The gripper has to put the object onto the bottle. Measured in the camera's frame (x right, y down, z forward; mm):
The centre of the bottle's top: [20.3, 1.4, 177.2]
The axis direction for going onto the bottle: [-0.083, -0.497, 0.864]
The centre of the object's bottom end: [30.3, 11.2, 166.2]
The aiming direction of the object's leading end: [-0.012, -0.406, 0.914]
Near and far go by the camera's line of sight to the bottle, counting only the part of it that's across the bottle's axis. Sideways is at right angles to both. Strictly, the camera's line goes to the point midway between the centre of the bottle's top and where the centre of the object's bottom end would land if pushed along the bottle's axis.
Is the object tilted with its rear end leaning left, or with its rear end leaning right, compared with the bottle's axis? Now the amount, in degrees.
left, 1 degree

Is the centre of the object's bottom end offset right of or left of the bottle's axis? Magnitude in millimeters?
right, 7 mm

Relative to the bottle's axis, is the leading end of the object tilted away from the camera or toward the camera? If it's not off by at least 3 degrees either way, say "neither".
away

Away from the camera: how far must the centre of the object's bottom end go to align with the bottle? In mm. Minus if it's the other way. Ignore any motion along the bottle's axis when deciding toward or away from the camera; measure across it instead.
-6
